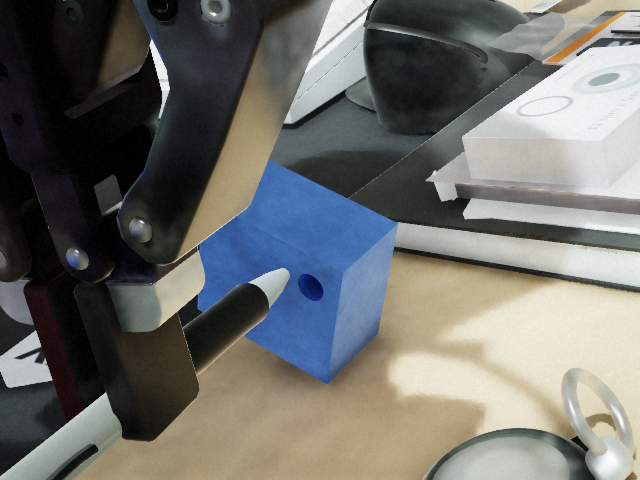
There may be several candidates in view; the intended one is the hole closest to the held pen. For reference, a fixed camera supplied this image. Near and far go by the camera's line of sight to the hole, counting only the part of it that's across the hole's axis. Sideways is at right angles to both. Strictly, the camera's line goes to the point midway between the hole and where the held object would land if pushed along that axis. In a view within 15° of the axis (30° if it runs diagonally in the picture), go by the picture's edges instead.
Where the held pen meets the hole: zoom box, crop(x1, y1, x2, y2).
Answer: crop(200, 160, 370, 330)
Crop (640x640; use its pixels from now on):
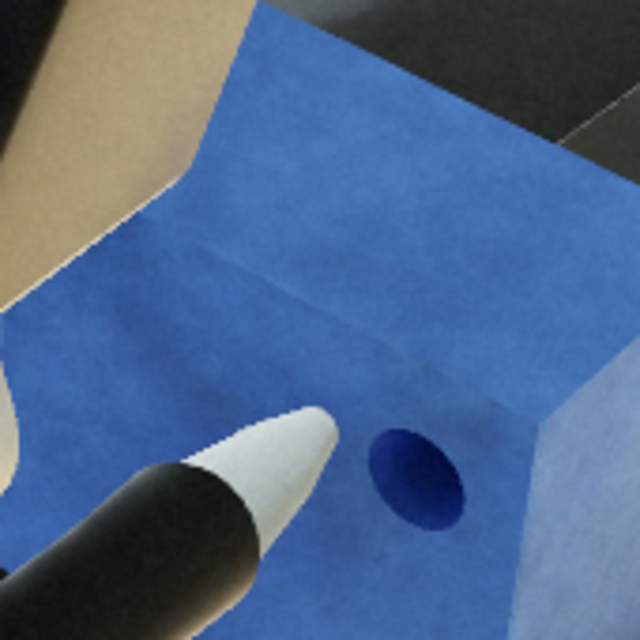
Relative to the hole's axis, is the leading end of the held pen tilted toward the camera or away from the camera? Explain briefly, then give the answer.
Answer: If it were straight, the held pen would be seen about 50° from end-on
It's seen about 40° from end-on
Its back end leans 50 - 40 = 10° toward the camera, so its leading end points away from the camera
So: Away
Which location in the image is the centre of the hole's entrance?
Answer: [416, 480]
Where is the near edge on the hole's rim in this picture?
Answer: [446, 455]
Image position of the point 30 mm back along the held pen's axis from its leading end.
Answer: [95, 613]
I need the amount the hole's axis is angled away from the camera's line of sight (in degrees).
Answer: 50°
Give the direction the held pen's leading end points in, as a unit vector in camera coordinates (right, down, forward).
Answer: [0.47, -0.38, 0.80]
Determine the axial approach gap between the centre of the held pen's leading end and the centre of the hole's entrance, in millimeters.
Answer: 3.2 mm
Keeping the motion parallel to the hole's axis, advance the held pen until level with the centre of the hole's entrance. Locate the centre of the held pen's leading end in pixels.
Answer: [342, 408]
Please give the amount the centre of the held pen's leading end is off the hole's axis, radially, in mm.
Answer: 7.6 mm
